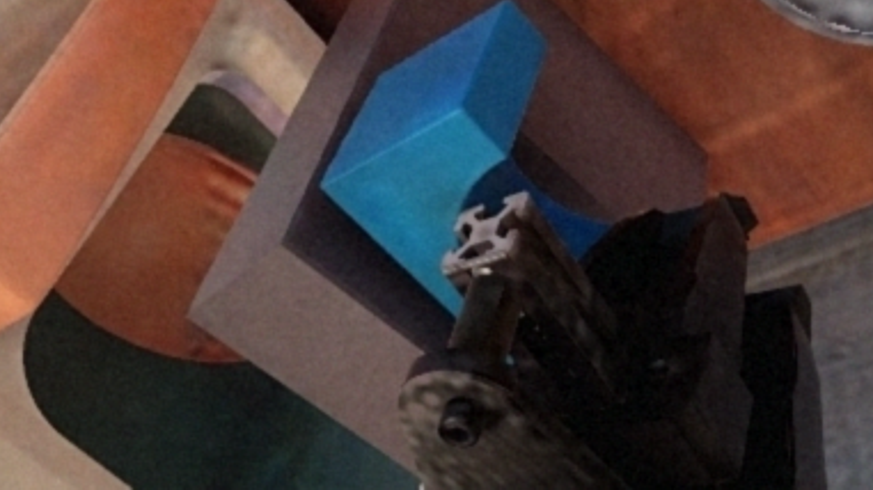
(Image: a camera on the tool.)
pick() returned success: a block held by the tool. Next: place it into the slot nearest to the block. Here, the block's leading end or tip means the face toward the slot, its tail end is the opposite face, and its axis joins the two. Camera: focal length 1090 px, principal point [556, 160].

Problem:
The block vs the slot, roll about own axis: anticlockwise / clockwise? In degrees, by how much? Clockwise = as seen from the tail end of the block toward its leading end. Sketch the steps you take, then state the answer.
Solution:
Across its leading end, its midline runs from [348, 127] to [579, 359]
Matched to the slot, that would run from [347, 130] to [580, 355]
So it's rolled about 2° clockwise
Answer: clockwise, 2 degrees
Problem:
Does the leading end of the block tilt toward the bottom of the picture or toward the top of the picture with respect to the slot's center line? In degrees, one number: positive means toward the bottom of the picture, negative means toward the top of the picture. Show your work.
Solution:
Leading end at [472, 251]
20 mm back along its center line: [565, 209]
If it were straight, that would be at [558, 194]
The difference has a component of 15.8 px toward the bottom of the picture
At about 6.37 px/mm, that's 15.8 / 6.37 = 2.5 mm
Its tail end leans asin(2.5 / 20) = 7° that way, so its leading end points toward the top of the picture
Answer: -7
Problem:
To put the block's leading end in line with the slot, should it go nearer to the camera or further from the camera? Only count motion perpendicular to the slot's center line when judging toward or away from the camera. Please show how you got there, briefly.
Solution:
Leading end at [472, 251], slot at [539, 205]
Gap along the axis ≈ 4.8 mm
Pushed straight in, it lands at [452, 263]
Its miss has a component of 103.8 px nearer to the camera
Scale that way ≈ 3.11 px/mm
Offset = 103.8 / 3.11 = 33.4 mm
Answer: further
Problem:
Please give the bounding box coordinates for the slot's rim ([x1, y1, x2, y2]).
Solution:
[403, 57, 648, 354]
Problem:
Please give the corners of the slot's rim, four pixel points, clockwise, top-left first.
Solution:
[439, 57], [648, 246], [640, 354], [403, 155]
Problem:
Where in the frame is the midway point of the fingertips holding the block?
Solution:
[712, 259]
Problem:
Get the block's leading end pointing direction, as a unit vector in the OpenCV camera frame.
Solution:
[-0.77, 0.37, 0.52]
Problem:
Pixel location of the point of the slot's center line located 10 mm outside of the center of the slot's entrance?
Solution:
[577, 181]
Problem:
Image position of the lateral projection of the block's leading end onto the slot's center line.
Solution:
[557, 194]
